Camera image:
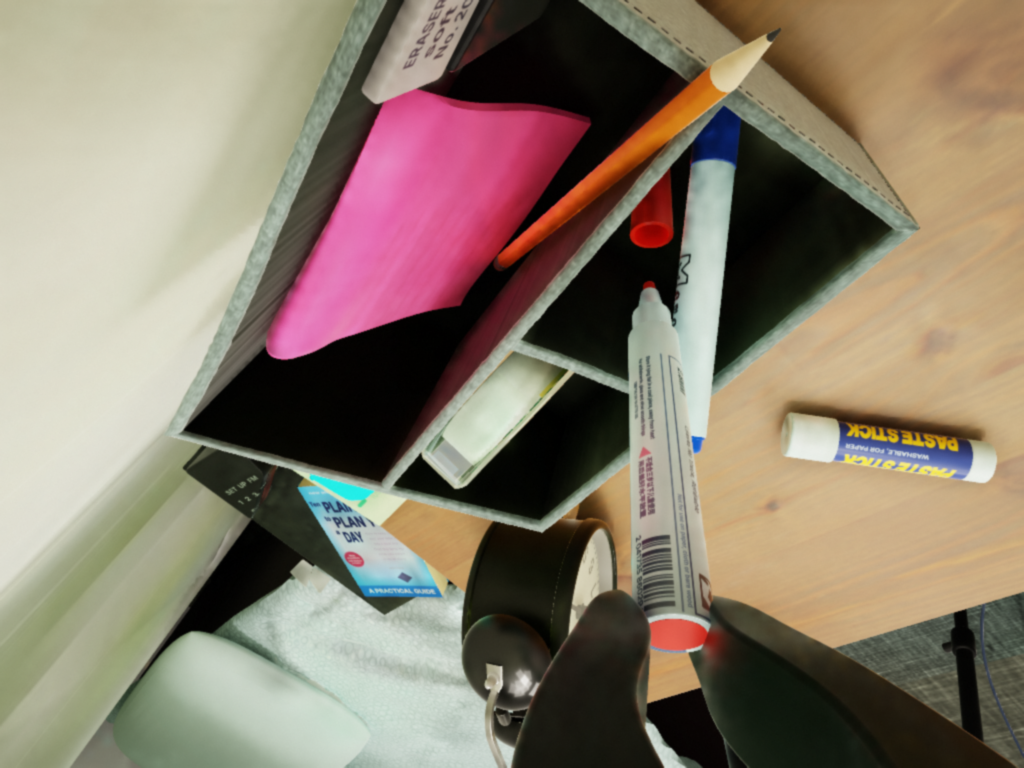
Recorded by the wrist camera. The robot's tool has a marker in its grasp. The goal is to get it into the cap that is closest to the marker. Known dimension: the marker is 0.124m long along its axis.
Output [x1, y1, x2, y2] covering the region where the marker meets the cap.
[570, 170, 780, 380]
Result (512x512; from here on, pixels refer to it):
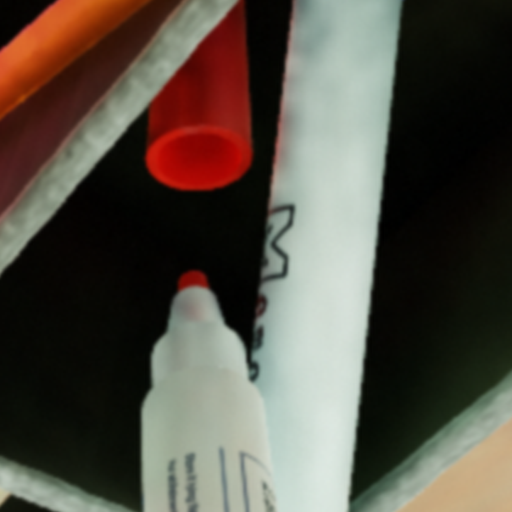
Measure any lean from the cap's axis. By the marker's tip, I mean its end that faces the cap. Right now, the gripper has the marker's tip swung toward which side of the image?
Left
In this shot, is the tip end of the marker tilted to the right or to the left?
It's tilted to the left.
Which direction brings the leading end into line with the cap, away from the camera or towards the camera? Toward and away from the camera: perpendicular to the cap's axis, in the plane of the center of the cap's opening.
Away
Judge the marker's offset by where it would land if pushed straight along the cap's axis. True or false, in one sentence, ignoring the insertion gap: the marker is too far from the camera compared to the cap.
False, it is not too far from the camera.
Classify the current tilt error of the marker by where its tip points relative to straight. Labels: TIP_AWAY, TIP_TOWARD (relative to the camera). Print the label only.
TIP_AWAY
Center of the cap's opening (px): (198, 159)
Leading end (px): (192, 279)
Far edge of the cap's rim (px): (198, 185)
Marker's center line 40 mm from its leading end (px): (206, 469)
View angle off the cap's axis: 53°
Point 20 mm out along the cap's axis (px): (197, 274)
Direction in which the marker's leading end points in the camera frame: [0.11, -0.68, 0.72]
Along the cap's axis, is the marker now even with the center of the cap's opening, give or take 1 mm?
No
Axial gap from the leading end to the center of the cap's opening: 23.0 mm
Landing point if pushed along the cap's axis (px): (194, 144)
